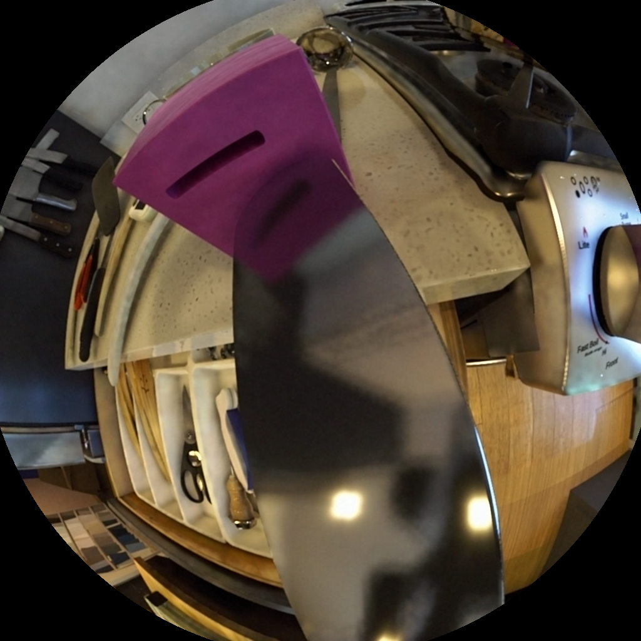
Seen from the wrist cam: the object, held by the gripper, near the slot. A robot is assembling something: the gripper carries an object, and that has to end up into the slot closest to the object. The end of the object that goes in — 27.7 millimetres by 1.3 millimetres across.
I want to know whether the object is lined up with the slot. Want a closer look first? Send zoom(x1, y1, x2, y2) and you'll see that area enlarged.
zoom(60, 100, 420, 460)
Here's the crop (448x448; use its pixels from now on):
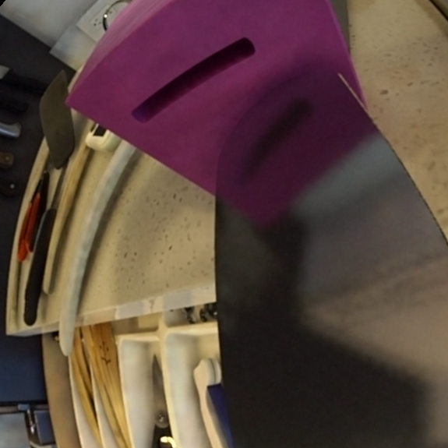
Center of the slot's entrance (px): [187, 82]
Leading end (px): [268, 95]
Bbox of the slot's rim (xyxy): [132, 37, 253, 123]
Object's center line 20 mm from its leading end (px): [278, 148]
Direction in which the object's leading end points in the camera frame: [-0.21, -0.85, 0.48]
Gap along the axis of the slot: 6 mm
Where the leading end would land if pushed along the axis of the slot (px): [266, 77]
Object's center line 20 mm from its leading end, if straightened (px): [281, 171]
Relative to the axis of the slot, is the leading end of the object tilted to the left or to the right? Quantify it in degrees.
3° right
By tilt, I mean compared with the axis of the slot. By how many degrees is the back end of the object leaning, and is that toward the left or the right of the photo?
3°, toward the left.
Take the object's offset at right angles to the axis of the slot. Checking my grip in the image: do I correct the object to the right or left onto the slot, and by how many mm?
Left, 17 mm
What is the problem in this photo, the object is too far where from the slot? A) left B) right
B
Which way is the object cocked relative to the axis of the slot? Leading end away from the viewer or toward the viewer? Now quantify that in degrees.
14° away
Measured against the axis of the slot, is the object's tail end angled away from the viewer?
No
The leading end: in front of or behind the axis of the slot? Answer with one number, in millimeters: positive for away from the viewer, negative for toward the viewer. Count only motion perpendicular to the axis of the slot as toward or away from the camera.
0
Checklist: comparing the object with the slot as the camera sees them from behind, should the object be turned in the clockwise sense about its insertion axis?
Yes
